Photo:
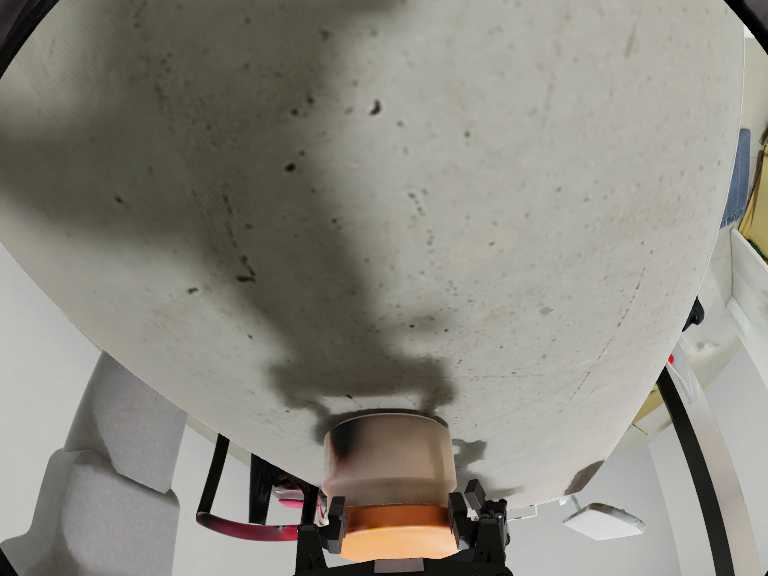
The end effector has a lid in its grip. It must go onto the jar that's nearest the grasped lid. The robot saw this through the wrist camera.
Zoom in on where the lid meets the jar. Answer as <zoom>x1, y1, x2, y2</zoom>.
<zoom>270, 326, 520, 576</zoom>
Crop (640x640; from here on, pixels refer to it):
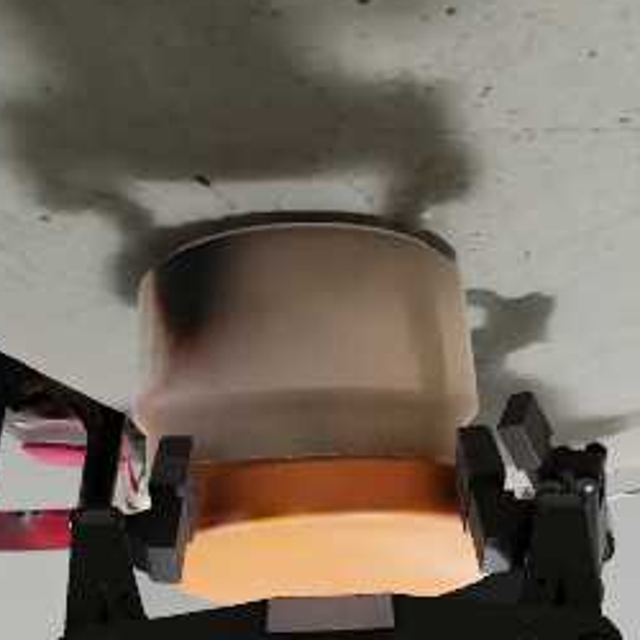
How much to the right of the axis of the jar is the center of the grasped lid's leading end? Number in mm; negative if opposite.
6
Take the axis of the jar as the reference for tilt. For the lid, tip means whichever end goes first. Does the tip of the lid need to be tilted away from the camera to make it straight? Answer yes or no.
no
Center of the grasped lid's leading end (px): [331, 524]
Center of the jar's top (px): [307, 482]
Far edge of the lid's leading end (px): [331, 570]
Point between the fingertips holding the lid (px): [326, 472]
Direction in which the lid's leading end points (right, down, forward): [-0.02, -0.52, 0.85]
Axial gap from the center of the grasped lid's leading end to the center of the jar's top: 12 mm
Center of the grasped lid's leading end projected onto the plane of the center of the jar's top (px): [329, 481]
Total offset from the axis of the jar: 6 mm
